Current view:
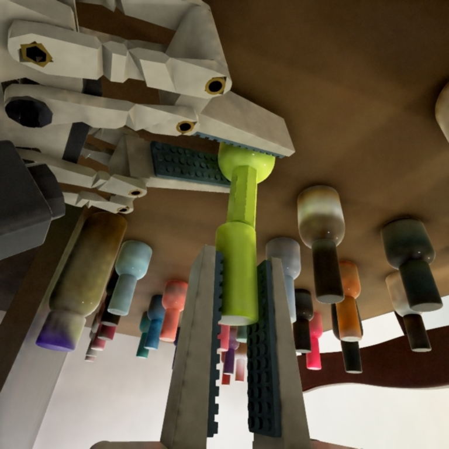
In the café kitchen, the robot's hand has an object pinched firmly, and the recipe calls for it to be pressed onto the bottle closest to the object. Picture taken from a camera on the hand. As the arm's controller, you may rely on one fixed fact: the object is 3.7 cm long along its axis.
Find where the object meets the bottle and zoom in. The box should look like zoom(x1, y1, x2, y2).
zoom(150, 190, 320, 360)
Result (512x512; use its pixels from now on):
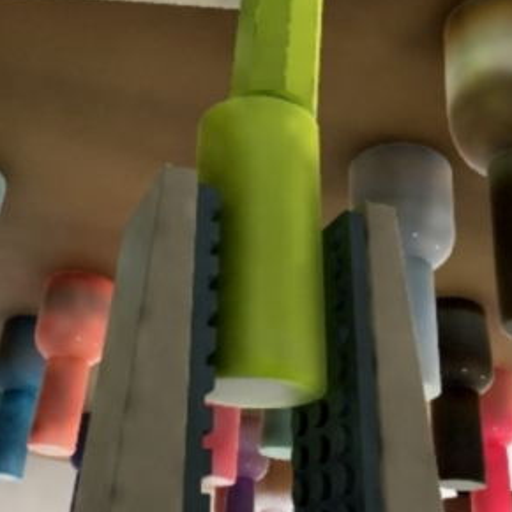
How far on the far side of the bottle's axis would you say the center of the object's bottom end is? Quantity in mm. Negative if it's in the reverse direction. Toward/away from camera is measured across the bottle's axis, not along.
-1.6
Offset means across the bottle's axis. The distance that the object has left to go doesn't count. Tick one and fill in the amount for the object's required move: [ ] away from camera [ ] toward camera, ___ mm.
Away from camera, 1.6 mm
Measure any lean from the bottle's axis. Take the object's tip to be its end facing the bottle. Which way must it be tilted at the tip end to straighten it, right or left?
right
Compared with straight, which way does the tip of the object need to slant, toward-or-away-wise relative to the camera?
Away from the camera
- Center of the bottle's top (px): [272, 114]
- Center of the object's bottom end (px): [258, 125]
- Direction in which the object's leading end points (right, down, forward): [0.04, -0.85, 0.52]
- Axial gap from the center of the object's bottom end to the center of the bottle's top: 3.1 mm
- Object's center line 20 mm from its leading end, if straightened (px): [246, 255]
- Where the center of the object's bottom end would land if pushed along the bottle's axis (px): [259, 107]
